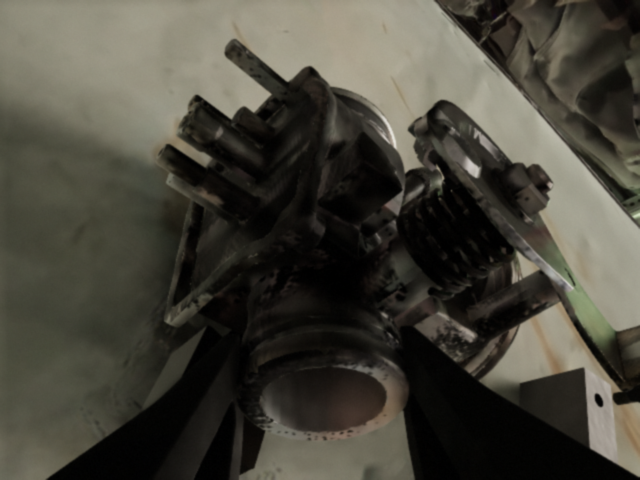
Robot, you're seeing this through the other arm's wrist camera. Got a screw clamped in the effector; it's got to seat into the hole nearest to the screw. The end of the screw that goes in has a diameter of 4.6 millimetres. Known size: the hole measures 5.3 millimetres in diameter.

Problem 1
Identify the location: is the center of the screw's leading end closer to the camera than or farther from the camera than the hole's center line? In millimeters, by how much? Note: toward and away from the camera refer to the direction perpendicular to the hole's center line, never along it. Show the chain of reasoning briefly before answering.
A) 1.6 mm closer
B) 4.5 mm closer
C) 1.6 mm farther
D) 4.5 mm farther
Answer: Leading end at (615, 399), hole at (598, 400)
Gap along the axis ≈ 7.5 mm
Pushed straight in, it lands at (597, 402)
Its miss has a component of 2.2 px closer to the camera
Scale that way ≈ 1.37 px/mm
Offset = 2.2 / 1.37 = 1.6 mm
Answer: A
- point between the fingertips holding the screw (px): (638, 400)
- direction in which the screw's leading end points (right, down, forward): [-0.50, 0.39, 0.77]
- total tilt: 2°
